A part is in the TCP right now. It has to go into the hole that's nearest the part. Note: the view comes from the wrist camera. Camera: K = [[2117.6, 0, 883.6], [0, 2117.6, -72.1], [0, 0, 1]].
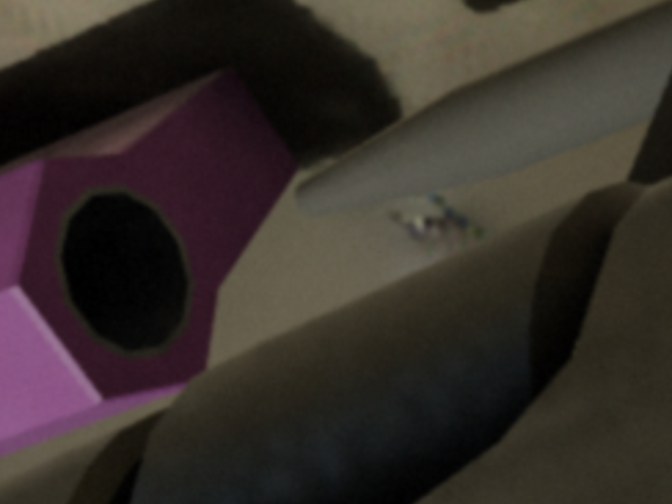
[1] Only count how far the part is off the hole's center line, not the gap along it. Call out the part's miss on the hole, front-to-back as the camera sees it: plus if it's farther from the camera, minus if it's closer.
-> +3.0 mm
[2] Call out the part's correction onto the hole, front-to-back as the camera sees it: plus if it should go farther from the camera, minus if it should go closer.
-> -3.0 mm
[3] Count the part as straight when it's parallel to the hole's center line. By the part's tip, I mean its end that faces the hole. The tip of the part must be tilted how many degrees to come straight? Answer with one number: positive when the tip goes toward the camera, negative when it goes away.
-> +8°
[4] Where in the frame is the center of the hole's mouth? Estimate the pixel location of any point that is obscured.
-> (126, 270)
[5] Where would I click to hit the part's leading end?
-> (309, 198)
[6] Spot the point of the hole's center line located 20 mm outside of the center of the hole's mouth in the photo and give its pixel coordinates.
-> (373, 172)
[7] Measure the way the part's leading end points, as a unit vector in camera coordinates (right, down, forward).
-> [-0.80, 0.33, 0.49]
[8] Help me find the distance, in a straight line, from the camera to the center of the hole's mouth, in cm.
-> 14.3 cm
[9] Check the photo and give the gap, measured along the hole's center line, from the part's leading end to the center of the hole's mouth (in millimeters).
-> 12.7
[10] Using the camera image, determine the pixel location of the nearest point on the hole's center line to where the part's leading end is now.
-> (279, 209)
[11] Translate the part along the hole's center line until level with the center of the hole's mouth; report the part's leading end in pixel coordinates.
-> (158, 259)
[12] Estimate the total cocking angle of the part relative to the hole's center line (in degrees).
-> 8
